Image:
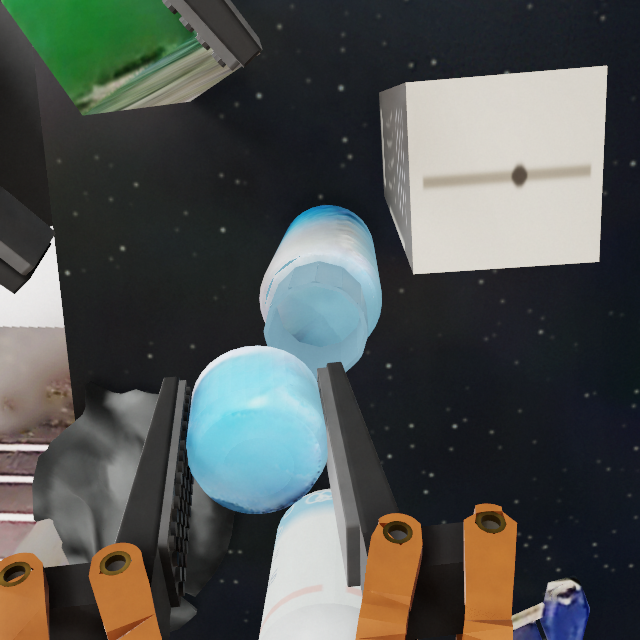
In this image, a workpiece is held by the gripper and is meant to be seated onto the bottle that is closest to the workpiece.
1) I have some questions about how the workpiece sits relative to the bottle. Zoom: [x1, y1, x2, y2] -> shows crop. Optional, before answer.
[80, 200, 450, 570]
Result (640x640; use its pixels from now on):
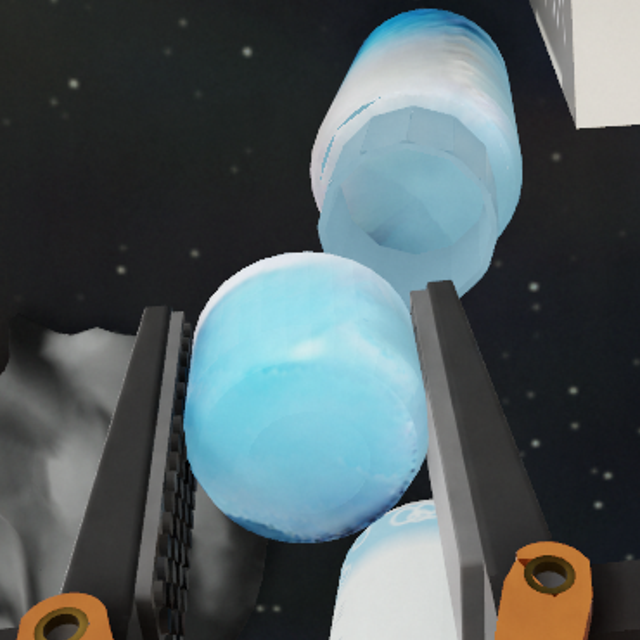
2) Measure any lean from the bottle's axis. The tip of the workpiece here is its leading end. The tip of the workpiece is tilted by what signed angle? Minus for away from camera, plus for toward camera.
+4°
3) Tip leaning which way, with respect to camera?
Toward the camera.
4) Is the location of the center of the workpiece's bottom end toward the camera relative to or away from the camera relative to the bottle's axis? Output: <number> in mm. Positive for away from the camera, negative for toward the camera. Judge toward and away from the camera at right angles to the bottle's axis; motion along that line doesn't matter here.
20.9
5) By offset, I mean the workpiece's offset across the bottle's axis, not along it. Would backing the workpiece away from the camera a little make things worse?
Yes
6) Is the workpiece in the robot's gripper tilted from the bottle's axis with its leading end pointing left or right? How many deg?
9° left
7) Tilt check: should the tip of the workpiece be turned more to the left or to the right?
right
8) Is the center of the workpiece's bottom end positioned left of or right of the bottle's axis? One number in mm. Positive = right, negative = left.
-12.5
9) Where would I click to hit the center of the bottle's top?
[407, 229]
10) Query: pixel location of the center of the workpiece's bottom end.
[305, 352]
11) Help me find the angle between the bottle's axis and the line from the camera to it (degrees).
19
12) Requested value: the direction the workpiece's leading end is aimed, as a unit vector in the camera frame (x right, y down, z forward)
[-0.10, -0.40, 0.91]
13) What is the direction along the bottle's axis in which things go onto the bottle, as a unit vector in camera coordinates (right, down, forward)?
[0.04, -0.30, 0.95]
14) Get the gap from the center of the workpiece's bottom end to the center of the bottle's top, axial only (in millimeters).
15.9
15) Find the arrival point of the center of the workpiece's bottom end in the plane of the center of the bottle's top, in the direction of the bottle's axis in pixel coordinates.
[316, 317]
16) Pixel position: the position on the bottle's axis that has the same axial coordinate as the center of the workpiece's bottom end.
[403, 259]
